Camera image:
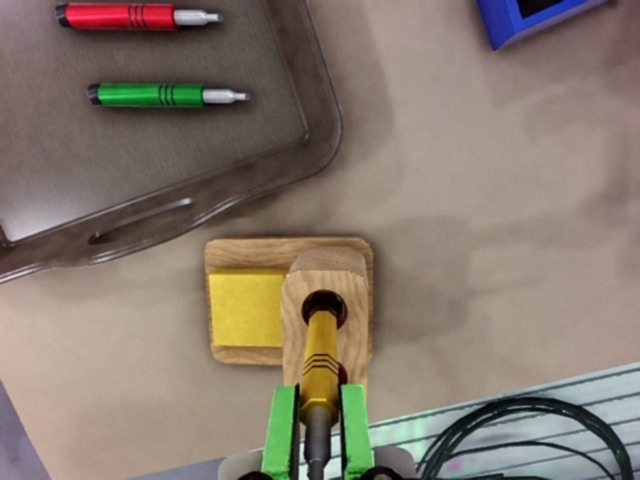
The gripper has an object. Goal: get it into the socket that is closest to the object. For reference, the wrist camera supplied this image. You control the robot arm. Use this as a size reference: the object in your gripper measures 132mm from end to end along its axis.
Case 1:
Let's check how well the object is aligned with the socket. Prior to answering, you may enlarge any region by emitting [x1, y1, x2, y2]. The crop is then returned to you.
[280, 270, 380, 370]
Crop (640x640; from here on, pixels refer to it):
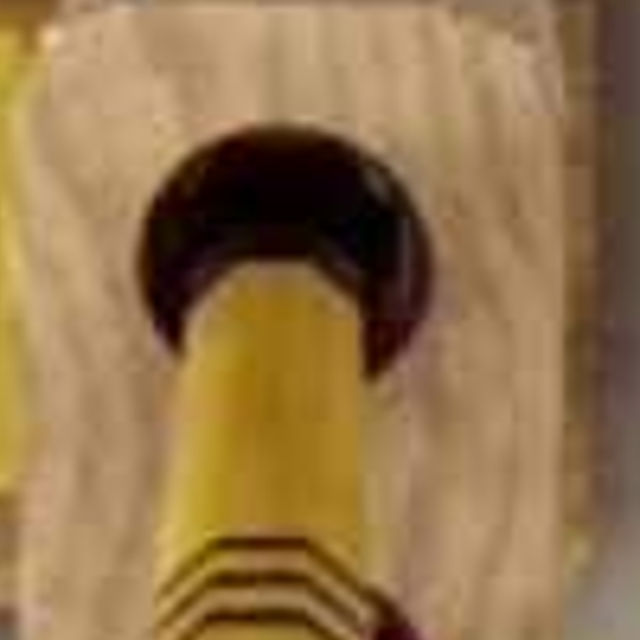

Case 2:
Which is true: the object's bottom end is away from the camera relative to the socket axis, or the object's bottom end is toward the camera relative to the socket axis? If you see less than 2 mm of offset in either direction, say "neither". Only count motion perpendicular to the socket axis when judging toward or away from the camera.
neither

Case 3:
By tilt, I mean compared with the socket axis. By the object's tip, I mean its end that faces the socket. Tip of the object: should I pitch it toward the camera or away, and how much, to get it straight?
Away, 3°

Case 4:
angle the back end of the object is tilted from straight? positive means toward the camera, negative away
-3°

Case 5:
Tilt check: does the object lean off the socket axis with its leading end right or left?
left

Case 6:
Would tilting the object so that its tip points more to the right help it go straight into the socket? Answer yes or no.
yes

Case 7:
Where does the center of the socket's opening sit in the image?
(283, 266)

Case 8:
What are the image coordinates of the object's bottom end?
(277, 296)

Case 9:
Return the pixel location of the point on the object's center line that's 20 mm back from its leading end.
(272, 417)

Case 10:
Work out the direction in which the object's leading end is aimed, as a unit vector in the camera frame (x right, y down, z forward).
[0.03, -0.25, 0.97]

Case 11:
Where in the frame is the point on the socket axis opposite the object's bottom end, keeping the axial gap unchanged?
(277, 299)

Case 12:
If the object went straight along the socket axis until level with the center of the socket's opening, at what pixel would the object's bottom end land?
(284, 264)

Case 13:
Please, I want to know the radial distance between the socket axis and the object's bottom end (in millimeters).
0.2
